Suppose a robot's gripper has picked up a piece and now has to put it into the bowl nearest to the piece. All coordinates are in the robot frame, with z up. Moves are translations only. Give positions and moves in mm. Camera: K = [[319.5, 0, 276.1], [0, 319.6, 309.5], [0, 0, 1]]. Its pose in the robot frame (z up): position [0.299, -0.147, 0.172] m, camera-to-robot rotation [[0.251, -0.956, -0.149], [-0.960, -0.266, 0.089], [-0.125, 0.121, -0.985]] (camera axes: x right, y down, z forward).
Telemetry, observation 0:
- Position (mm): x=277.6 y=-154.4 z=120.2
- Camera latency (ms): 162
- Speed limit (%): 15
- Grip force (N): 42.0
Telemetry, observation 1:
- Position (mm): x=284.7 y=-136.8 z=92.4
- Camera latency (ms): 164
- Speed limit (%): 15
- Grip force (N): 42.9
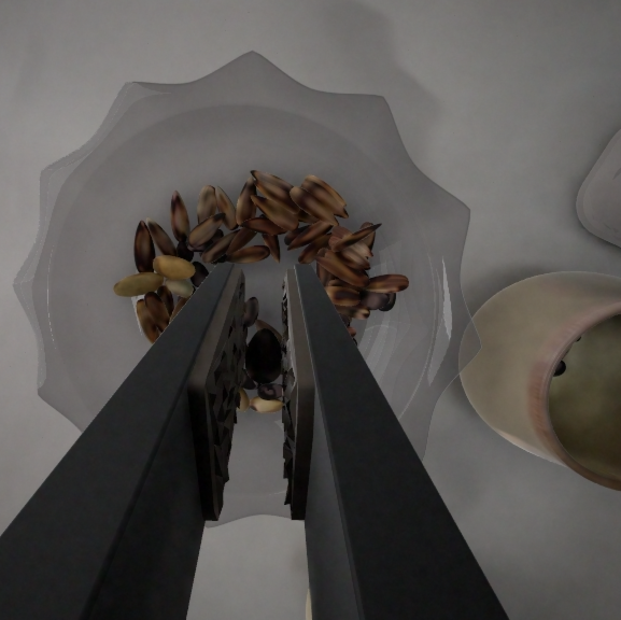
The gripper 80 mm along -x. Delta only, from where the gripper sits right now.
x=-80.0 y=0.0 z=0.0
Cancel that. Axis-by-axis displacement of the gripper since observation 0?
x=7.1 y=17.6 z=-27.8
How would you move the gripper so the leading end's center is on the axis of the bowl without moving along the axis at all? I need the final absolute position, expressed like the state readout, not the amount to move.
x=285.7 y=-115.4 z=92.4
